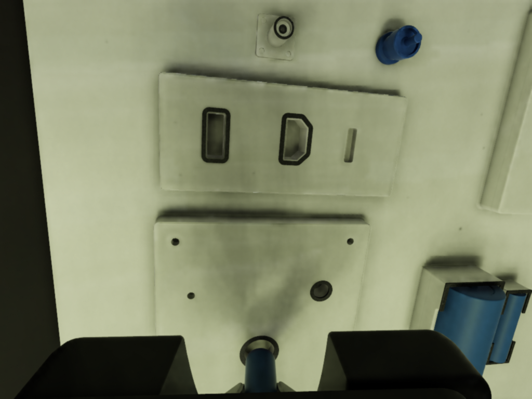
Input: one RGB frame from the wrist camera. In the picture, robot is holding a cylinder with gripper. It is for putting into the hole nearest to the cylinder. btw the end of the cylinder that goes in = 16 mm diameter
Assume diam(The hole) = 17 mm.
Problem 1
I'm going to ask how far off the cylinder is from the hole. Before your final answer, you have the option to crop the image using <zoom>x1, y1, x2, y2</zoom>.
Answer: <zoom>200, 299, 300, 399</zoom>
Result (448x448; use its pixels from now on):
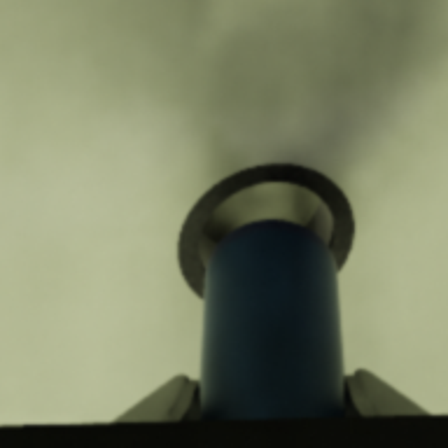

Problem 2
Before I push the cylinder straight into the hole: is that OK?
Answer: No. Swing the cylinder's rear end 8° to the right and 5° away from the viewer, pivoting on its leading end. Then guide it straight in.

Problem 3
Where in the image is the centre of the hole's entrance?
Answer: [267, 240]

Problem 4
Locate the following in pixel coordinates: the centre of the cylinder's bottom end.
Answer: [271, 274]

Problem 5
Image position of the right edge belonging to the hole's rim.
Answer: [334, 222]

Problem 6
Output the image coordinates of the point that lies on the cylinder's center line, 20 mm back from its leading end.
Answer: [272, 410]

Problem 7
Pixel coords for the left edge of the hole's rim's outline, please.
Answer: [199, 259]

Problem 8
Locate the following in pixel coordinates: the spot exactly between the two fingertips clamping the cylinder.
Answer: [264, 411]

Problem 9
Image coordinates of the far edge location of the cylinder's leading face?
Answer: [282, 330]

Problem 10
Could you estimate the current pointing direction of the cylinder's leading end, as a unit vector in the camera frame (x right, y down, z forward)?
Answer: [-0.02, -0.20, 0.98]

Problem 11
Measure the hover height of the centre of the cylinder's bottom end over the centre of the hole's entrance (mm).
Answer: 5.0 mm

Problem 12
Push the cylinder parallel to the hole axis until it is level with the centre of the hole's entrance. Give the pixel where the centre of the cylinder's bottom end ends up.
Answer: [265, 243]
